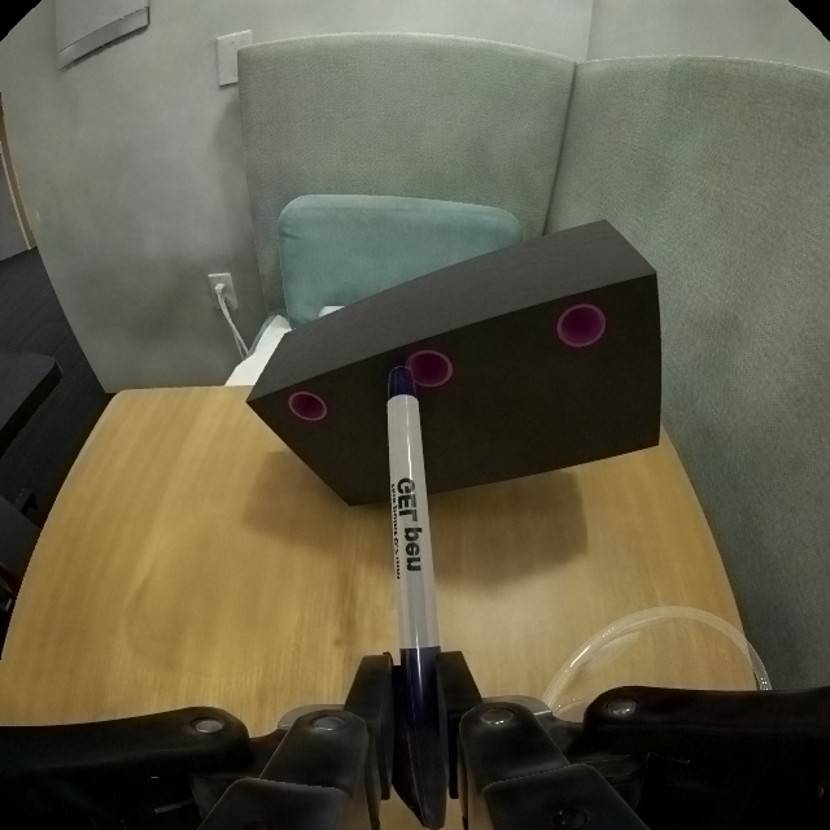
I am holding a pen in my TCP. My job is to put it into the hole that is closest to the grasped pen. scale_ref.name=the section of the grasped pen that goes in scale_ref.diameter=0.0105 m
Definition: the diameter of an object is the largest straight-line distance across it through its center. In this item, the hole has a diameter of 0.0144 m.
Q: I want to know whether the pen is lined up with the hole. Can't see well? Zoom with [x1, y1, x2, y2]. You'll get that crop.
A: [320, 340, 460, 480]
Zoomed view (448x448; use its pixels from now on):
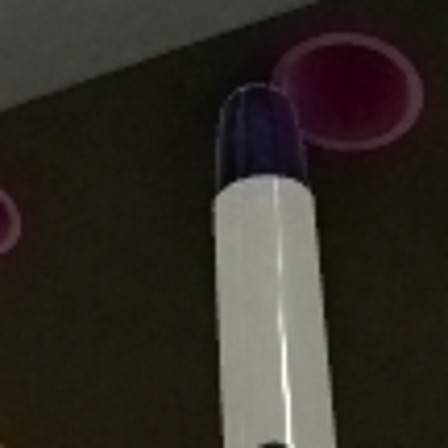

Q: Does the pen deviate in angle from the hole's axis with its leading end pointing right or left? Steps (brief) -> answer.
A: Leading end at (257, 98)
30 mm back along its center line: (270, 336)
If it were straight, that would be at (217, 300)
The difference has a component of 57.0 px right
At about 10.4 px/mm, that's 57.0 / 10.4 = 5.5 mm
Its tail end leans asin(5.5 / 30) = 11° that way, so its leading end points left
Answer: left

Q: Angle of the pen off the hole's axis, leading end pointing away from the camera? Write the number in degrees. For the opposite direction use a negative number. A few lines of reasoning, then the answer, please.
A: If it were straight, the pen would be seen about 40° from end-on
It's seen about 51° from end-on
Its tail end leans 51 - 40 = 11° away from the camera, so its leading end points toward the camera
Answer: -11

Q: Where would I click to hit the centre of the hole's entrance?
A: (346, 94)

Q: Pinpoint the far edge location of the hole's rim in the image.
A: (337, 141)

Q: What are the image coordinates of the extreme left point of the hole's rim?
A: (282, 84)

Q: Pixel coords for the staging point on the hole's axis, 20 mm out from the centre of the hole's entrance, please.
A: (331, 220)

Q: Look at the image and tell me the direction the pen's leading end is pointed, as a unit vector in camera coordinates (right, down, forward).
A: [-0.07, -0.84, 0.54]

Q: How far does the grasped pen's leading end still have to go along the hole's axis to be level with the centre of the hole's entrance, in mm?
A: 1.8 mm

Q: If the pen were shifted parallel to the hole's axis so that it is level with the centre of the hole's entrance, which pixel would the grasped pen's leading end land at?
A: (259, 87)
